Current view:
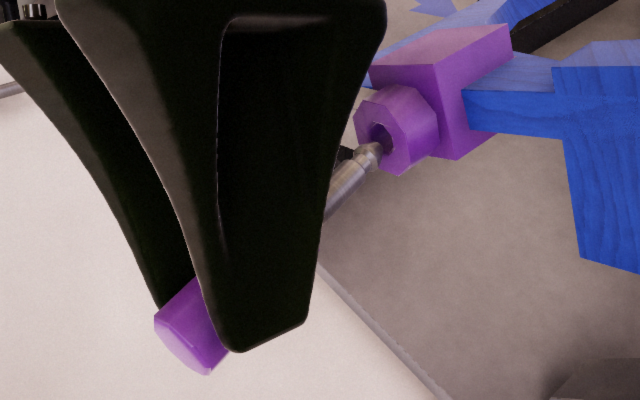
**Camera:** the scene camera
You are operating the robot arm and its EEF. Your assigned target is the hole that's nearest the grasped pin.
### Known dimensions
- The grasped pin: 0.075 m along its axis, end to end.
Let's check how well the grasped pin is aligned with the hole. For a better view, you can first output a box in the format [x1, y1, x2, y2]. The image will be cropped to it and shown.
[260, 80, 410, 230]
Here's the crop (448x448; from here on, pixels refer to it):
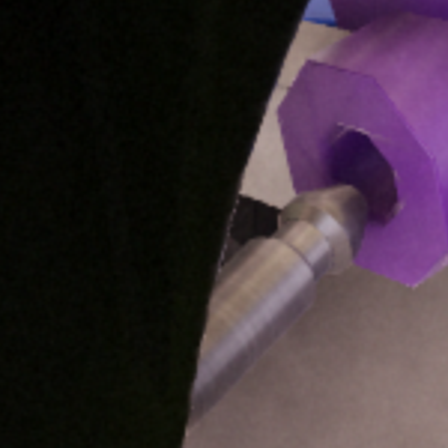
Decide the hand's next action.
Swing the grasped pin's back end 10° toward the top of the picture and 9° to the far side, pivoting on its leading end. Move the grasped pin 0.0017 m toward the top of the picture and 0.0005 m to the near side. Then push it straight in.
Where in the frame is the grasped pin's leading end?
[351, 201]
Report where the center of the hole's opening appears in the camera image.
[359, 174]
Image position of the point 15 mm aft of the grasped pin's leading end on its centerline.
[258, 295]
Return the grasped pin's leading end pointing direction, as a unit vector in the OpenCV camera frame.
[0.60, -0.60, 0.53]
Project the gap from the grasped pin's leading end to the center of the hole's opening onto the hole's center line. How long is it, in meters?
0.0020 m
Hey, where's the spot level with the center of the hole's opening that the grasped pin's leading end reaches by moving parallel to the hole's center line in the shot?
[366, 191]
